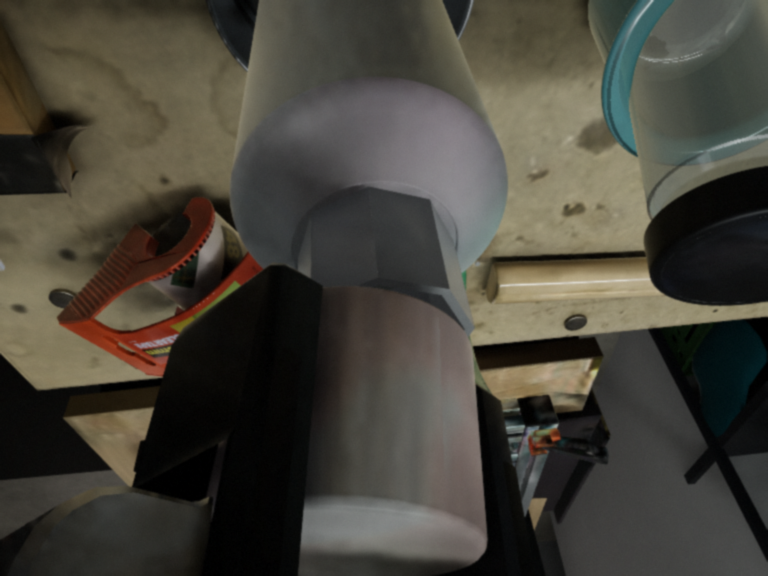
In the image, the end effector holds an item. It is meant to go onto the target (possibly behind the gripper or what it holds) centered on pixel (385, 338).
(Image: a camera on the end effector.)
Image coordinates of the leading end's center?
(357, 356)
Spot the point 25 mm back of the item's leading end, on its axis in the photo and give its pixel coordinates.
(342, 546)
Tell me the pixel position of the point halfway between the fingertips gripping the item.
(353, 361)
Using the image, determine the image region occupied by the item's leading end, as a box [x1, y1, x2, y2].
[242, 284, 471, 408]
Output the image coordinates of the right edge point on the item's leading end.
(472, 358)
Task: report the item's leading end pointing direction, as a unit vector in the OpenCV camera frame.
[0.04, -0.78, 0.63]
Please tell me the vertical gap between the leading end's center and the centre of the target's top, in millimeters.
4 mm
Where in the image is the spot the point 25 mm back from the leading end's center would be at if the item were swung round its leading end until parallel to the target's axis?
(369, 542)
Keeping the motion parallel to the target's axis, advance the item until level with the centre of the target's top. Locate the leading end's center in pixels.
(355, 331)
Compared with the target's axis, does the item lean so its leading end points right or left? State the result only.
right
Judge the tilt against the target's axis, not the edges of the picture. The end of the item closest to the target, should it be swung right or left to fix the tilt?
It should be swung left.
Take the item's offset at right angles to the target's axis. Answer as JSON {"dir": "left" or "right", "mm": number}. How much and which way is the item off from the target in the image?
{"dir": "left", "mm": 4}
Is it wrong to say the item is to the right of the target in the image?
Yes
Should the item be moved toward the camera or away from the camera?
away from the camera
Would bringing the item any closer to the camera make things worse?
Yes
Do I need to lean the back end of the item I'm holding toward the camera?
Yes.
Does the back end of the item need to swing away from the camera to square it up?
No
